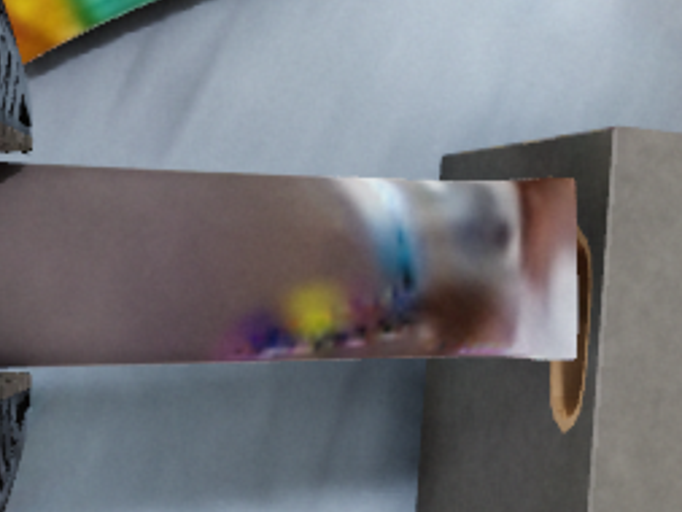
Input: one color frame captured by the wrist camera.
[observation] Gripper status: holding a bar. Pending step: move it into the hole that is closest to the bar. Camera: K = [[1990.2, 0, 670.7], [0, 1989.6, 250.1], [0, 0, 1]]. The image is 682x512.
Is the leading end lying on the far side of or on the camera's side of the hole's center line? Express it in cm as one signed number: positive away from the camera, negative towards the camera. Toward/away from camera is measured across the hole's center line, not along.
-0.65
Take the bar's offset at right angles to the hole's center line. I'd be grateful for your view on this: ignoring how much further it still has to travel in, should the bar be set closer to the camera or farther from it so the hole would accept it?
farther
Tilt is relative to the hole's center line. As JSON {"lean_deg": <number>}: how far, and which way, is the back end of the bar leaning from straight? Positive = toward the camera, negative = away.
{"lean_deg": 12}
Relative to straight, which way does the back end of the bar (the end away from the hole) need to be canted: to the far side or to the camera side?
Far side
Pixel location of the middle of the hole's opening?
(570, 329)
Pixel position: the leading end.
(576, 268)
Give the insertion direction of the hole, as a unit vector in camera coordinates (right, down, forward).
[0.89, 0.08, 0.46]
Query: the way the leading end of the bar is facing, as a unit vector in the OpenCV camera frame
[0.77, 0.01, 0.64]
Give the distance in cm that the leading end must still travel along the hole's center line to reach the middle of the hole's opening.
0.28 cm
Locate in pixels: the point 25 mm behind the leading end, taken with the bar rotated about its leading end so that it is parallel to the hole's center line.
(381, 252)
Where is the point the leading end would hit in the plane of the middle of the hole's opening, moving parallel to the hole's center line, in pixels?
(597, 270)
